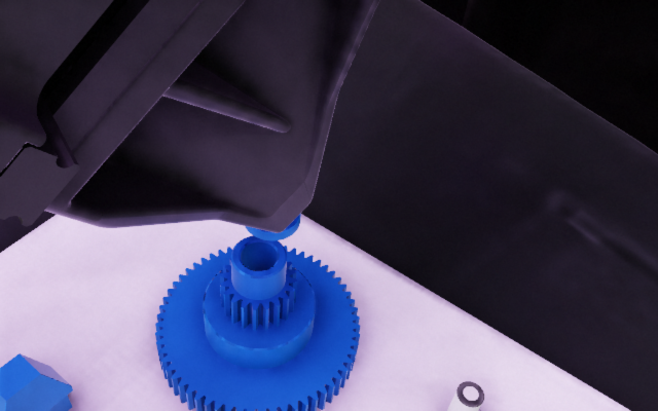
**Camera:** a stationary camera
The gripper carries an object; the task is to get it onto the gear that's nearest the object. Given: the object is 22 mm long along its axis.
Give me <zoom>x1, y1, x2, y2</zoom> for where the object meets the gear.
<zoom>200, 190, 330, 320</zoom>
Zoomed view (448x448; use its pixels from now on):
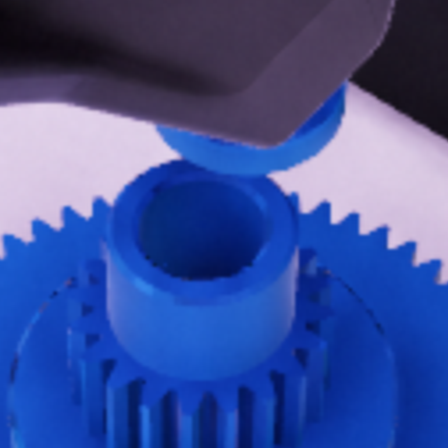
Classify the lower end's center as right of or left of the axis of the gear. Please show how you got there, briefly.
Lower end at [246, 103], gear at [202, 225]
Gap along the axis ≈ 15.8 mm
Pushed straight on, it lands at [242, 237]
Its miss has a component of 39.8 px right
Scale that way ≈ 12.74 px/mm
Offset = 39.8 / 12.74 = 3.1 mm
=> Right
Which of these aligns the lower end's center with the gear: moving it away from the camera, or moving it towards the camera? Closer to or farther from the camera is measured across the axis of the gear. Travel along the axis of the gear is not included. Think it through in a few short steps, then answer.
Lower end at [246, 103], gear at [202, 225]
Gap along the axis ≈ 15.8 mm
Pushed straight on, it lands at [242, 237]
Its miss has a component of 11.7 px towards the camera
Scale that way ≈ 9.94 px/mm
Offset = 11.7 / 9.94 = 1.2 mm
=> Away
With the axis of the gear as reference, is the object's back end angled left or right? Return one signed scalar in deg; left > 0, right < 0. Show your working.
Lower end at [246, 103]
10 mm back along its center line: [250, 11]
If it were straight, that would be at [249, 9]
The difference has a component of 1.1 px right
At about 14.23 px/mm, that's 1.1 / 14.23 = 0.1 mm
Its back end leans asin(0.1 / 10) = 1° that way, so its lower end points left
=> -1
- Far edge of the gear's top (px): [204, 151]
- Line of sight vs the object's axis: 41°
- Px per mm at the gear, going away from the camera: 9.9
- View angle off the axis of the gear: 39°
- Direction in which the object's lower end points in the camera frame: [-0.09, 0.67, 0.74]
